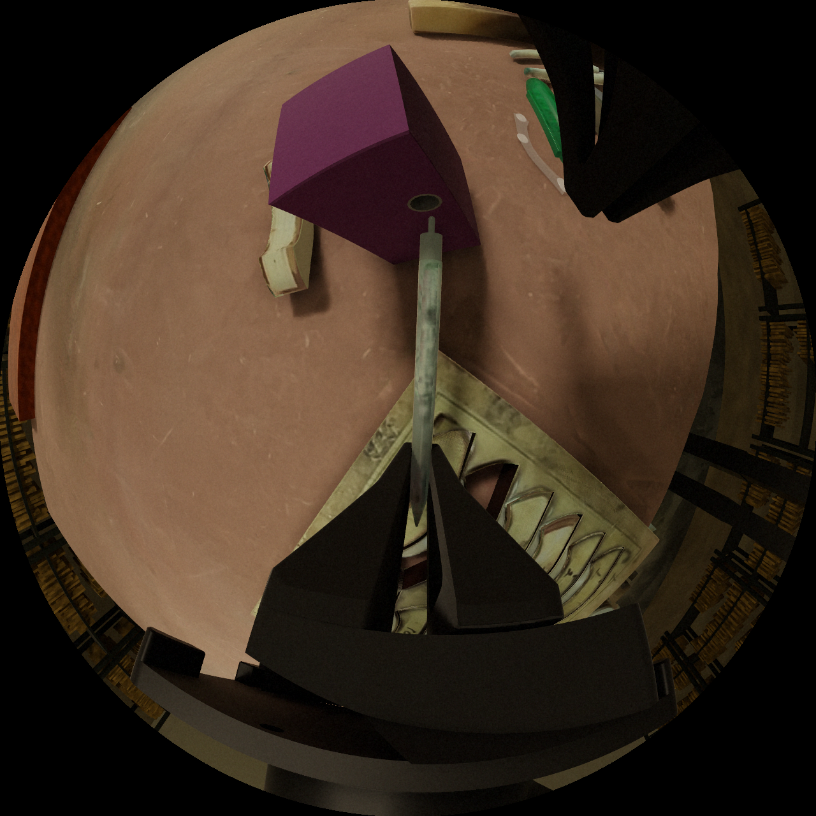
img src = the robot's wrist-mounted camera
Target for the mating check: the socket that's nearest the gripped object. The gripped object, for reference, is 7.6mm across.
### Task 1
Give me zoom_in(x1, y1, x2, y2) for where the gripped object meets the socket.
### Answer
zoom_in(360, 160, 490, 290)
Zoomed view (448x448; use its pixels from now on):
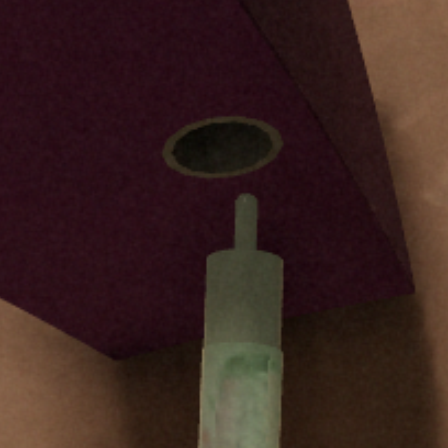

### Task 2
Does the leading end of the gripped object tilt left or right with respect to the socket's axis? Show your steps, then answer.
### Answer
Leading end at [246, 194]
20 mm back along its center line: [240, 385]
If it were straight, that would be at [275, 376]
The difference has a component of 36.0 px left
At about 10.79 px/mm, that's 36.0 / 10.79 = 3.3 mm
Its back end leans asin(3.3 / 20) = 9° that way, so its leading end points right
=> right

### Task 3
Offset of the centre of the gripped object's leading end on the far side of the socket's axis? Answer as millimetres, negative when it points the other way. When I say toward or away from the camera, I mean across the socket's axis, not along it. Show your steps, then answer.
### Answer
Leading end at [246, 194], socket at [222, 148]
Gap along the axis ≈ 6.0 mm
Pushed straight in, it lands at [238, 145]
Its miss has a component of 0.6 px closer to the camera
Scale that way ≈ 5.13 px/mm
Offset = 0.6 / 5.13 = 0.1 mm
=> -0.1

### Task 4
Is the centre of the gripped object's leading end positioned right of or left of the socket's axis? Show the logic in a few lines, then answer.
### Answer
Leading end at [246, 194], socket at [222, 148]
Gap along the axis ≈ 6.0 mm
Pushed straight in, it lands at [238, 145]
Its miss has a component of 16.2 px right
Scale that way ≈ 10.21 px/mm
Offset = 16.2 / 10.21 = 1.6 mm
=> right

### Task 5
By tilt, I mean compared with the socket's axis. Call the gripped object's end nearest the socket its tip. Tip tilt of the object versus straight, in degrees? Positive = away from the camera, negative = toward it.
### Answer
-8°

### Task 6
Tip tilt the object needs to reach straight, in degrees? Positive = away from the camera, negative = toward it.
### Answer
+8°
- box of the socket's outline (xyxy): [172, 122, 272, 173]
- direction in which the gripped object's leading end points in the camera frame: [0.04, -0.95, -0.30]
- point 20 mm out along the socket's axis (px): [250, 321]
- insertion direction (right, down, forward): [-0.11, -0.98, -0.14]
